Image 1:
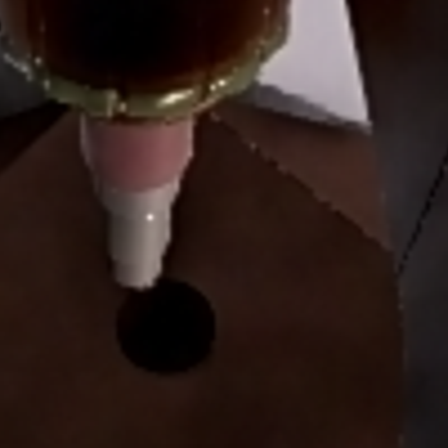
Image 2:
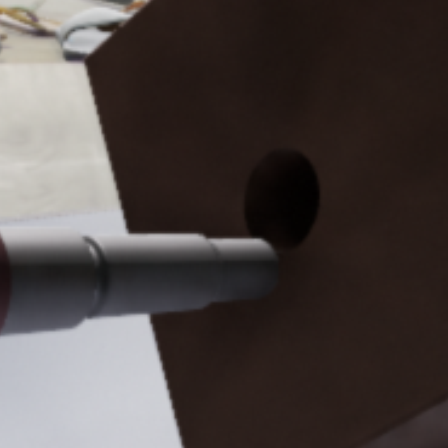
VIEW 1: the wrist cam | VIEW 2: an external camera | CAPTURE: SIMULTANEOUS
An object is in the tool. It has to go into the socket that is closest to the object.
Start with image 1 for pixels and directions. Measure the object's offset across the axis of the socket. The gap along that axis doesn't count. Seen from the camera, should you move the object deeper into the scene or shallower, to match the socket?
Shallower
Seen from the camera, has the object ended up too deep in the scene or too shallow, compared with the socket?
Too deep
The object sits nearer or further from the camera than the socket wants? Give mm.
Further, 8.4 mm.
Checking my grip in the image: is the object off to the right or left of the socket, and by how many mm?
Left, 4.6 mm
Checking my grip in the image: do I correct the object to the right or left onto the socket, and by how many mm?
Right, 4.6 mm
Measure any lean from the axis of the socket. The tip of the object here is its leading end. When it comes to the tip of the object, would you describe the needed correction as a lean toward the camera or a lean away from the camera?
Away
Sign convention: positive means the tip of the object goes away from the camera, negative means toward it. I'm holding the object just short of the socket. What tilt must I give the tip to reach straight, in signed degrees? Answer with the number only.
6
